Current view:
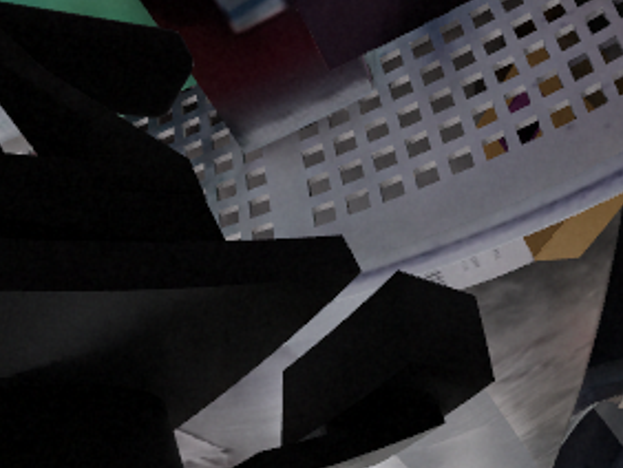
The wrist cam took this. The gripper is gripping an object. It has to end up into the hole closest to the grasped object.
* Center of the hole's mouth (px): (522, 120)
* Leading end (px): (176, 76)
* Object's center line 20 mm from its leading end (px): (115, 67)
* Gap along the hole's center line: 154.1 mm
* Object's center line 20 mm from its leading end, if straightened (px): (108, 66)
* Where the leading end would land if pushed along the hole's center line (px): (543, 122)
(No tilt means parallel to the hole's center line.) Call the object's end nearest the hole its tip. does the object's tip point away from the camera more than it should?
yes
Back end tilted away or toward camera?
toward
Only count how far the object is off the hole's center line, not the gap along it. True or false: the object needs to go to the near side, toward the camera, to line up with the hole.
False
